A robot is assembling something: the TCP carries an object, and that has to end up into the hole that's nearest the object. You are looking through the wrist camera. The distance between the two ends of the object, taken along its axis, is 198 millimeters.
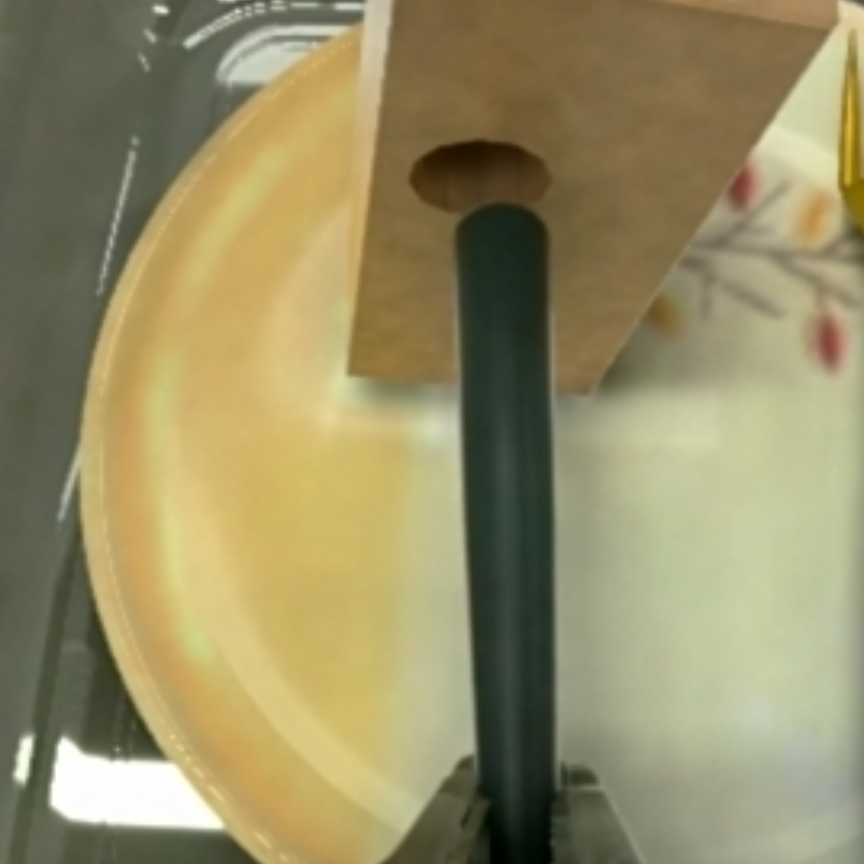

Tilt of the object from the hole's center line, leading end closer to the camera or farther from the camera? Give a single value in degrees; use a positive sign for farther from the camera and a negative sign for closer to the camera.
2
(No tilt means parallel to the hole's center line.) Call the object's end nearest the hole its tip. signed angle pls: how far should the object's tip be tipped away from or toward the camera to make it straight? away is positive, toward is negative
-2°
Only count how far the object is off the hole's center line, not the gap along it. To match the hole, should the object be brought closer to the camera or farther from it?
Closer
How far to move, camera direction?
6 mm toward the camera.
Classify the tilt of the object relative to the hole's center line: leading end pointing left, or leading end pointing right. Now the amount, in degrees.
1° left
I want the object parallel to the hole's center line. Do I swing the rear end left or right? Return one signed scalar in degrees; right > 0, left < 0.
-1
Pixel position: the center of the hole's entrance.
[480, 180]
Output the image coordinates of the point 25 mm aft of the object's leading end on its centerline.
[505, 378]
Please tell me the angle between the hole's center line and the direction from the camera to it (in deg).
56
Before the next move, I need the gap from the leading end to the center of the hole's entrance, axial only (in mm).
1
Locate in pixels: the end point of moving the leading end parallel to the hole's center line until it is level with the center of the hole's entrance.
[500, 207]
